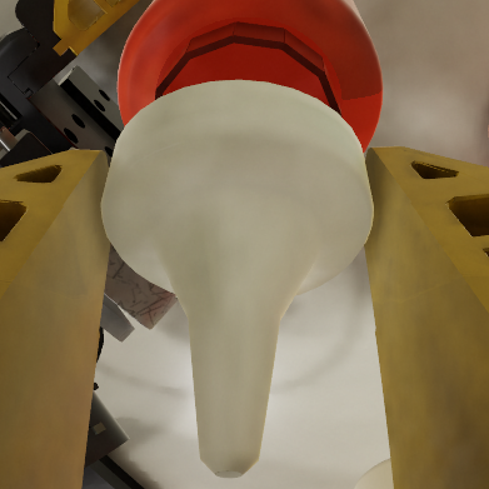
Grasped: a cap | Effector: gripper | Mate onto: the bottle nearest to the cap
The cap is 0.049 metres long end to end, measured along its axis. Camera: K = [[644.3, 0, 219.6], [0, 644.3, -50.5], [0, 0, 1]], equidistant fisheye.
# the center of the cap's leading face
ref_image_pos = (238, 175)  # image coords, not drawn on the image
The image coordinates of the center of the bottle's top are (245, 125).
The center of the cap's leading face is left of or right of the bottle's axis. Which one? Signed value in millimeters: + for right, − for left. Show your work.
Leading end at (238, 175), bottle at (245, 125)
Gap along the axis ≈ 15.1 mm
Pushed straight on, it lands at (243, 135)
Its miss has a component of 0.2 px left
Scale that way ≈ 5.54 px/mm
Offset = 0.2 / 5.54 = 0.0 mm
Answer: 0.0
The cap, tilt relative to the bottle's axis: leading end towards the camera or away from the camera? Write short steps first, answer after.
If it were straight, the cap would be seen about 29° from end-on
It's seen about 45° from end-on
Its rear end leans 45 - 29 = 16° away from the camera, so its leading end points towards the camera
Answer: Towards
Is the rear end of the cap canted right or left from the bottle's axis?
Right
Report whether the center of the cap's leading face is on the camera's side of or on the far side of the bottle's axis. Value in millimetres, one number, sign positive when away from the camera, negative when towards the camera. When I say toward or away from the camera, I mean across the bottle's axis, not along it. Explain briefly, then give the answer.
Leading end at (238, 175), bottle at (245, 125)
Gap along the axis ≈ 15.1 mm
Pushed straight on, it lands at (243, 135)
Its miss has a component of 9.5 px away from the camera
Scale that way ≈ 4.95 px/mm
Offset = 9.5 / 4.95 = 1.9 mm
Answer: 1.9
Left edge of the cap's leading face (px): (112, 163)
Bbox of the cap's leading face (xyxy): [113, 75, 363, 251]
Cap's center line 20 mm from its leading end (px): (235, 274)
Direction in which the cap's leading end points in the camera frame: [0.04, -0.42, 0.91]
